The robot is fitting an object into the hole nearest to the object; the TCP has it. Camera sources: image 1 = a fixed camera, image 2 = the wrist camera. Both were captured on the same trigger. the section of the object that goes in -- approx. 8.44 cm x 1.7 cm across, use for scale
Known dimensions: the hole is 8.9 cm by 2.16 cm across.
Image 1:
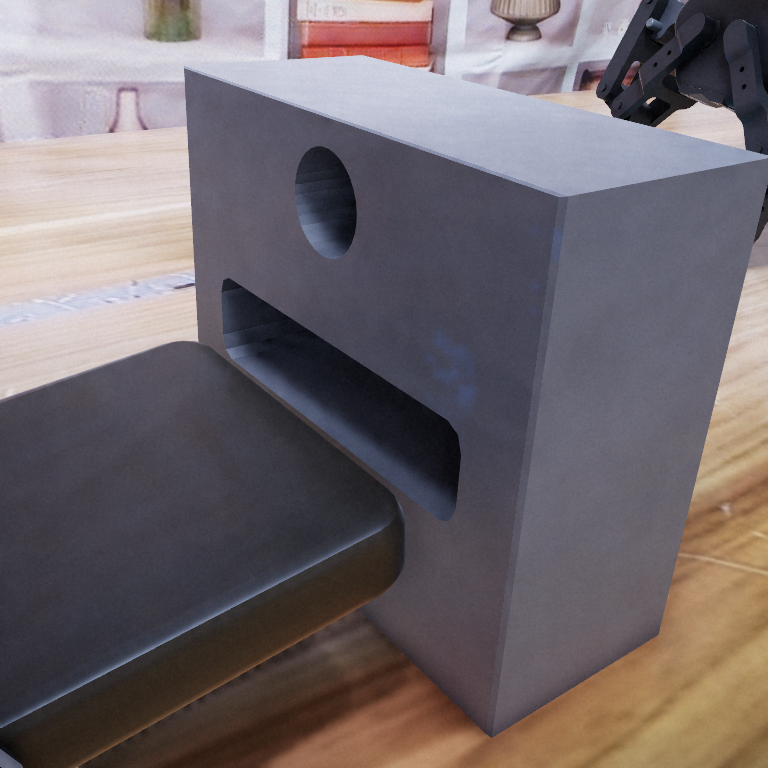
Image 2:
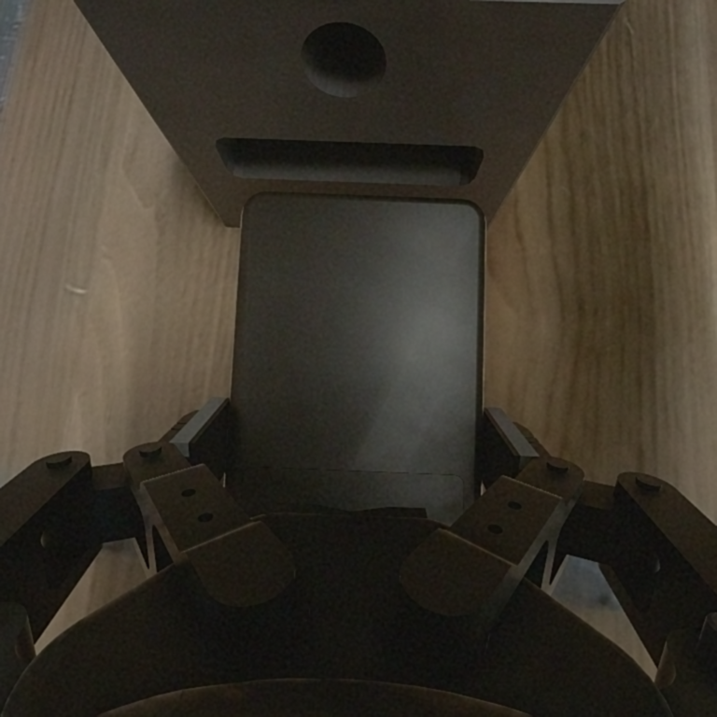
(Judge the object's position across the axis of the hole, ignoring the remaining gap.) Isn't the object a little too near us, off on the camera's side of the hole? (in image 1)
Yes
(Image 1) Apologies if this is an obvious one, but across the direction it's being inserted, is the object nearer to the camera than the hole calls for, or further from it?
nearer
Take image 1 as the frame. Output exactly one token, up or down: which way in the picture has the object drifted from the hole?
down
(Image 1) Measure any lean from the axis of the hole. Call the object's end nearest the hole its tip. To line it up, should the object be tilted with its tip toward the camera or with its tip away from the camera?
Tilt it 2.7° with its tip away from the camera.
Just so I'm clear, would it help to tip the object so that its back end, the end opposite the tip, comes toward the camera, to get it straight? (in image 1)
Yes
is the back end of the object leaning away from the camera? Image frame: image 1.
yes
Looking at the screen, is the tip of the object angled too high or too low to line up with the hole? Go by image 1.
Too high
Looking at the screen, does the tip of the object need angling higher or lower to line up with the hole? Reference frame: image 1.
Lower
